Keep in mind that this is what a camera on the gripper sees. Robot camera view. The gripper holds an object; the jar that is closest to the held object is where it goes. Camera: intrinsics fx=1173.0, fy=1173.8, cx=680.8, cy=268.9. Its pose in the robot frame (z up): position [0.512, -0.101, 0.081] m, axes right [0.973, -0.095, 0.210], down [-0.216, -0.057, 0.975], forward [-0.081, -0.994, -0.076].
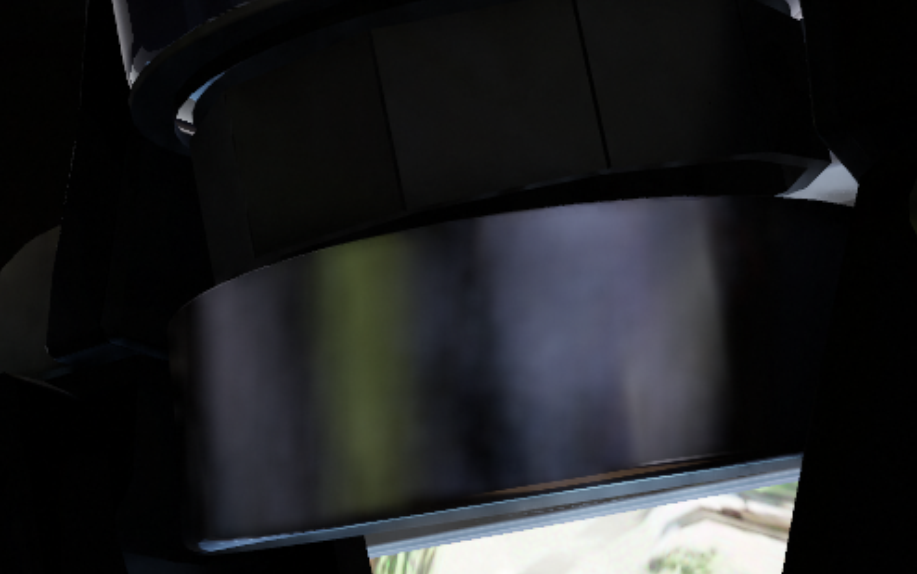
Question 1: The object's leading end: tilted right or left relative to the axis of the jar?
Right
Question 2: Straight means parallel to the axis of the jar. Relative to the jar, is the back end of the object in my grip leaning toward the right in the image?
No
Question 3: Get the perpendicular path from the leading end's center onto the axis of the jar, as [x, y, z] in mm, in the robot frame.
[0.1, 0.0, 0.0]
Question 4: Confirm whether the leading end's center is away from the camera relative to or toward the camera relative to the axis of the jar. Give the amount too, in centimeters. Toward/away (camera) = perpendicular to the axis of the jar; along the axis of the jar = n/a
0.00 cm
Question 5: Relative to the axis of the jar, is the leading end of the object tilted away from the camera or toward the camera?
Away
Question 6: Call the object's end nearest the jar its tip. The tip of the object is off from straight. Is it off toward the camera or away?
away
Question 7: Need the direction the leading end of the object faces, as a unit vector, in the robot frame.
[0.04, -0.12, -0.99]
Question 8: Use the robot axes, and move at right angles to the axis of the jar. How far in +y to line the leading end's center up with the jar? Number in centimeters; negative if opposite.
0.00
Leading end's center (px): [546, 296]
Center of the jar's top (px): [535, 235]
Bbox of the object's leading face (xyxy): [166, 193, 893, 363]
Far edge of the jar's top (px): [541, 265]
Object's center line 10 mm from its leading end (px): [567, 457]
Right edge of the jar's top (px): [823, 177]
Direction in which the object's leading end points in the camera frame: [-0.15, -0.97, 0.19]
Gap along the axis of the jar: 0.39 cm
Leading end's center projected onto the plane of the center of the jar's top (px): [533, 235]
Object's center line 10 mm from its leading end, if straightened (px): [578, 455]
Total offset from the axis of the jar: 0.01 cm
